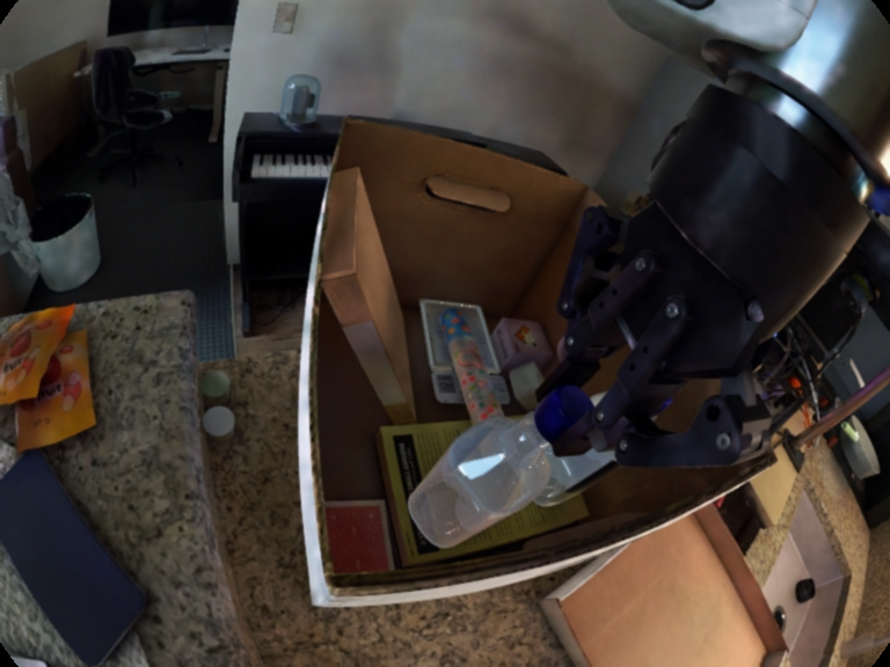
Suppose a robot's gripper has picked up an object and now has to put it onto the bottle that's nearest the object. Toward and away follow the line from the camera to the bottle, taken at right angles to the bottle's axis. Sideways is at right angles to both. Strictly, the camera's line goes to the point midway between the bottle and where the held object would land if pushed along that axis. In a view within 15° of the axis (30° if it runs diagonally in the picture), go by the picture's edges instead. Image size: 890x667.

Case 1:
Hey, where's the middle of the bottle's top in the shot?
(540, 428)

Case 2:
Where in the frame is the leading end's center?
(553, 425)

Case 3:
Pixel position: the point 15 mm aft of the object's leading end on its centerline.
(570, 411)

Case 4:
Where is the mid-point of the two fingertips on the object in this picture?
(558, 423)

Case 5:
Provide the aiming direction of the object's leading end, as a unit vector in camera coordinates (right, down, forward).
[-0.44, 0.63, 0.64]

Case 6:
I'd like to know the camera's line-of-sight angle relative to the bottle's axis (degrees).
43

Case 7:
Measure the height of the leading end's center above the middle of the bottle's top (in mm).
4.1

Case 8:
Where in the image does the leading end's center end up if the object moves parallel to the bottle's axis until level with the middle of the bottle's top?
(549, 428)

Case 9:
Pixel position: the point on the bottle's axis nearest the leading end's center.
(544, 424)

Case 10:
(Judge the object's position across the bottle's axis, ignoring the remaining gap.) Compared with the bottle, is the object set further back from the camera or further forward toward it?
Further back

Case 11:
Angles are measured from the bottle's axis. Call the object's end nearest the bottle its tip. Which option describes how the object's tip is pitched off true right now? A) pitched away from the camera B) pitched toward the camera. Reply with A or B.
B

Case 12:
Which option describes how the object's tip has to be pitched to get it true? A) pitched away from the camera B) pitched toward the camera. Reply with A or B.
A
